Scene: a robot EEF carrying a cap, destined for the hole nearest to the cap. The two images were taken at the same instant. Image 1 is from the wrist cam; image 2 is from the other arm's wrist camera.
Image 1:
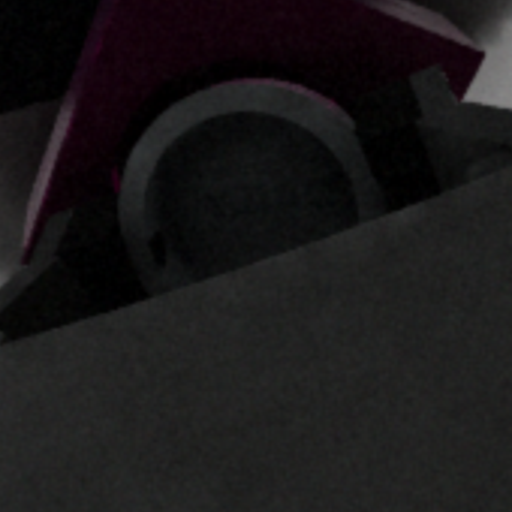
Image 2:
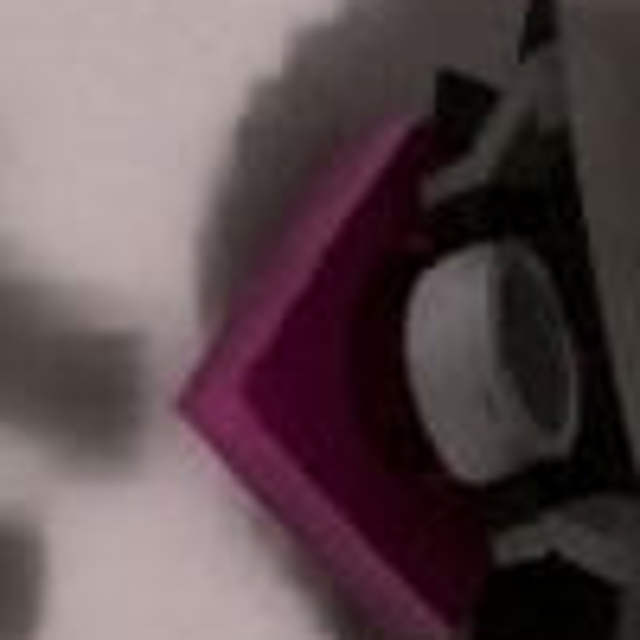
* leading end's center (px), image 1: (268, 193)
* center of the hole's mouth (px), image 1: (235, 173)
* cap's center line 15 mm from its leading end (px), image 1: (253, 214)
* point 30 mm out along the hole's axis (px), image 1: (266, 274)
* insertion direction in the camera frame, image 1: [-0.19, -0.36, 0.91]
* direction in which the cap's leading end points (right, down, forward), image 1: [0.15, -0.05, 0.99]
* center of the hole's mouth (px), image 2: (428, 359)
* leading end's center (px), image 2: (448, 378)
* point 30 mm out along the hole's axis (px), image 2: (531, 342)
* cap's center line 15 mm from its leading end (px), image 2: (517, 353)
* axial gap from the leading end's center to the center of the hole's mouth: 8 mm
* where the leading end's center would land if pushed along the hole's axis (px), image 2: (423, 382)
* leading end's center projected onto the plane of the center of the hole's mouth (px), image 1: (260, 171)
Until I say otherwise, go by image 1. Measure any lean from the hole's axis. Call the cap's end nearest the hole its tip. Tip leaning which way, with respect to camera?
Away from the camera.
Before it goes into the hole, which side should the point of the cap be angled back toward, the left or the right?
It should be angled back toward the left.
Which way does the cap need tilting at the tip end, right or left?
Left
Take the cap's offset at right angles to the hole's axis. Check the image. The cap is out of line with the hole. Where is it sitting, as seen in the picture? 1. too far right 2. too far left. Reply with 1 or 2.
1
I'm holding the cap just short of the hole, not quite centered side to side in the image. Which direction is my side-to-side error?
Rightward.
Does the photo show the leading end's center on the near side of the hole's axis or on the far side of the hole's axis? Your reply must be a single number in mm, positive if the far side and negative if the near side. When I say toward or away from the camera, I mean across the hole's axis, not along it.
+1
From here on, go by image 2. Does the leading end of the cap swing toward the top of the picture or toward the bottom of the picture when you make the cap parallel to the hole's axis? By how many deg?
up, 9°
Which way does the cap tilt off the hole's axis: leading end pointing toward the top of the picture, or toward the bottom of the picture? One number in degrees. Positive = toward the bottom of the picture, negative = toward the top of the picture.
+9
